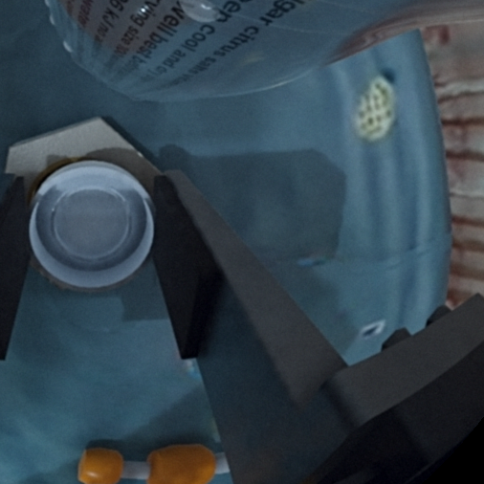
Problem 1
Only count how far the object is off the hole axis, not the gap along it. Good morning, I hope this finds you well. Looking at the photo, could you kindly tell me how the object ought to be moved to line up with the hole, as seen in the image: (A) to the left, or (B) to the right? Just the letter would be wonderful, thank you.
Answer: A
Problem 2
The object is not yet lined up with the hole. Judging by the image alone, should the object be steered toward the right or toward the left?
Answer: Toward the left
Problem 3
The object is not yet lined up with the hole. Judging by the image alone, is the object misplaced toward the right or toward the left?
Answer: Toward the right
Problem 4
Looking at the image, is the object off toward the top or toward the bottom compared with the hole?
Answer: It's off toward the top of the image.
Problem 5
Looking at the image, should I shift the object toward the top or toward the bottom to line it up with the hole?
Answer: Shift it toward the bottom of the image.
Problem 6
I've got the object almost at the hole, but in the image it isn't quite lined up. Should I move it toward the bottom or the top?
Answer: bottom
